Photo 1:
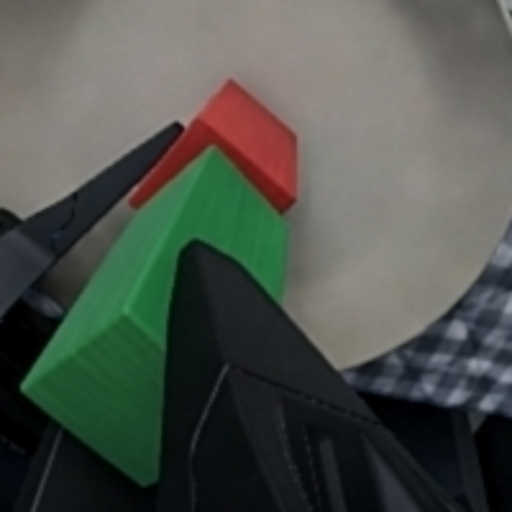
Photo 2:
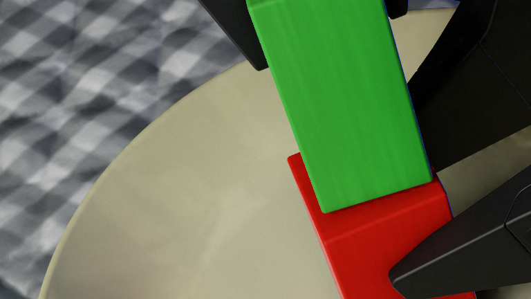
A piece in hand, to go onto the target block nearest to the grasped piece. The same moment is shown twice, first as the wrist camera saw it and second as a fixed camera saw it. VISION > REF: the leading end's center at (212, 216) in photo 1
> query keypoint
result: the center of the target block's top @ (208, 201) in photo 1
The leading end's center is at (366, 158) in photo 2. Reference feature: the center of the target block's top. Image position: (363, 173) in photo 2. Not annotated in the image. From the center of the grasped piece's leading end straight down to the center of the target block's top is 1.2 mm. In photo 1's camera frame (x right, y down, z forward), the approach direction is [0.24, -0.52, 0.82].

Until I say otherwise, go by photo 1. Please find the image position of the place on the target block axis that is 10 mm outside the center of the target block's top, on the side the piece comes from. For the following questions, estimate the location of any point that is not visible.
(201, 218)
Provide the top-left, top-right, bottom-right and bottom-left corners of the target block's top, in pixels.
(198, 114), (298, 200), (217, 277), (124, 203)
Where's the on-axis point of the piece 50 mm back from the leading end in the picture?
(164, 341)
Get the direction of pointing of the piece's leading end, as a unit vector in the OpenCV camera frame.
[0.24, -0.52, 0.82]
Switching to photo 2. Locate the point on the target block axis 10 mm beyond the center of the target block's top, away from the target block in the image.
(355, 146)
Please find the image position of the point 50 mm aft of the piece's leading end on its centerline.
(319, 9)
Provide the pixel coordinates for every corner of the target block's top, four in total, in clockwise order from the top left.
(284, 155), (402, 107), (448, 193), (322, 243)
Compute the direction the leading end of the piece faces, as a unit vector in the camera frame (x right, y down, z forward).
[0.26, 0.67, 0.70]
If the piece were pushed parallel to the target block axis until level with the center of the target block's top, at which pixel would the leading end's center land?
(367, 161)
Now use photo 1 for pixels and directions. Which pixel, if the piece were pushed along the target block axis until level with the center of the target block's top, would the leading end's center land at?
(213, 214)
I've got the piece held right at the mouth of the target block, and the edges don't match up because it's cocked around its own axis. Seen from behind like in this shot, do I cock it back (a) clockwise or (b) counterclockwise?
b
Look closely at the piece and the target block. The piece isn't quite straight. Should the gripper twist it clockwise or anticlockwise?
anticlockwise
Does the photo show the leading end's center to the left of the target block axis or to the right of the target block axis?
Right
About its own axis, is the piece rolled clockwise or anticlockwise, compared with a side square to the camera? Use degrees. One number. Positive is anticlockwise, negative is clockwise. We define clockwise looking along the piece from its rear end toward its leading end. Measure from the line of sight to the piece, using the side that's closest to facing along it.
-28
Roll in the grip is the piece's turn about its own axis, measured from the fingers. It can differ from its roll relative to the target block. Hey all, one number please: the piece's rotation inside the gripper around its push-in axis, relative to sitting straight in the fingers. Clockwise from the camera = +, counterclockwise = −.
6°
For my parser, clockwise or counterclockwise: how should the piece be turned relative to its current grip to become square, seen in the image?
counterclockwise
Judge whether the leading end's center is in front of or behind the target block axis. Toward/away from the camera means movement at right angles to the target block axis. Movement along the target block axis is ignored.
Behind
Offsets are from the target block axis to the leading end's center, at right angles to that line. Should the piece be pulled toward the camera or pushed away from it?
pulled
